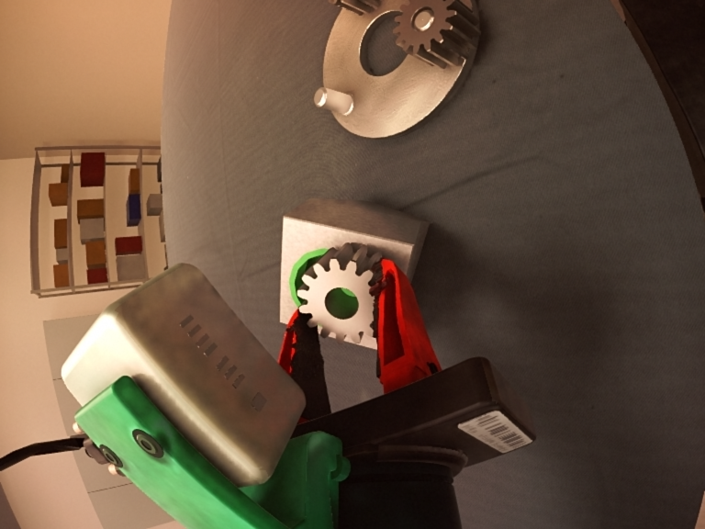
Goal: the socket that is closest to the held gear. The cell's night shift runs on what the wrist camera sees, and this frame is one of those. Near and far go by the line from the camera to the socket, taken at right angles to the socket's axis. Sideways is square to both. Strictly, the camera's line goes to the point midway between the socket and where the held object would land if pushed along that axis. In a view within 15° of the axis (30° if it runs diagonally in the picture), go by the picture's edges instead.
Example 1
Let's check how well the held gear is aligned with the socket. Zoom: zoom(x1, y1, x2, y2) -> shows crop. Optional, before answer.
zoom(240, 150, 490, 400)
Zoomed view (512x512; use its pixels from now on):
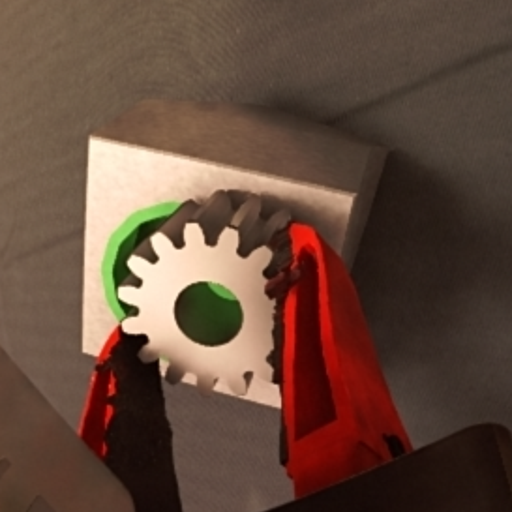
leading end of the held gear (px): [233, 271]
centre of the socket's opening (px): [189, 291]
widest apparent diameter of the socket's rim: 167 px
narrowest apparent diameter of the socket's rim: 136 px
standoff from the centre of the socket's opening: 3.1 mm
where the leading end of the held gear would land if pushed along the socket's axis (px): [236, 265]
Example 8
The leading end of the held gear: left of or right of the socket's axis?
right
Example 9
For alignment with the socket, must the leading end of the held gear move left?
yes
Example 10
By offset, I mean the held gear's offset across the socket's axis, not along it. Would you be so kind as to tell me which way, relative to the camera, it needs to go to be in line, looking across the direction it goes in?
Away from the camera
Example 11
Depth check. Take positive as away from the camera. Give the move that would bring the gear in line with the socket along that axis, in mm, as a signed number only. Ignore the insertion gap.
+14.3
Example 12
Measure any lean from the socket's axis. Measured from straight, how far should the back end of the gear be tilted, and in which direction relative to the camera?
6.5°, away from the camera
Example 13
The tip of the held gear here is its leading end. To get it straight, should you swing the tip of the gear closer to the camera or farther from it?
closer
